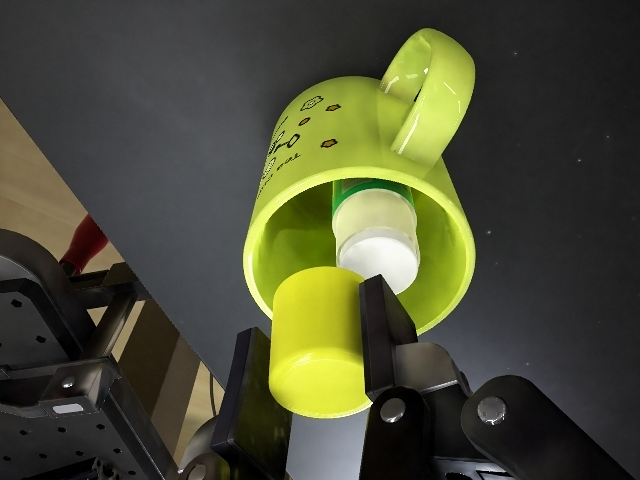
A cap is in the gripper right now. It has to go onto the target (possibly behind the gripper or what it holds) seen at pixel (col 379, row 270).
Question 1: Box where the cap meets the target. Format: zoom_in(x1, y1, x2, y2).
zoom_in(210, 150, 500, 440)
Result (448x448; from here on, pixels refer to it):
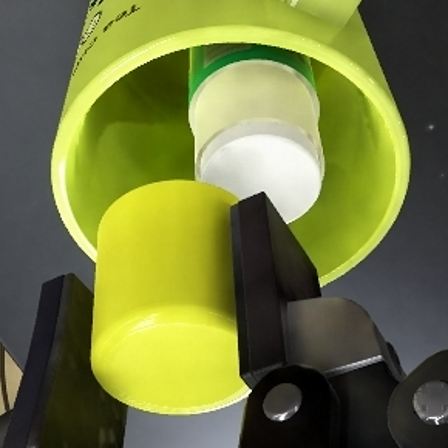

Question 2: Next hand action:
Tilt the cap's tail end 2 degrees left and 5 degrees towards the camera, pivoting on its leading end. Shift the cap 16.8 mm right and 1.4 mm towards the camera. Then slide it straight on.
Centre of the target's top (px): (261, 186)
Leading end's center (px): (177, 236)
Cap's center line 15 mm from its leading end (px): (179, 299)
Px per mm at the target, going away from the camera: 3.8
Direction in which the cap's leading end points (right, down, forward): [-0.02, -0.66, 0.75]
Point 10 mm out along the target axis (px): (264, 219)
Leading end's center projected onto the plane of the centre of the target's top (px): (178, 194)
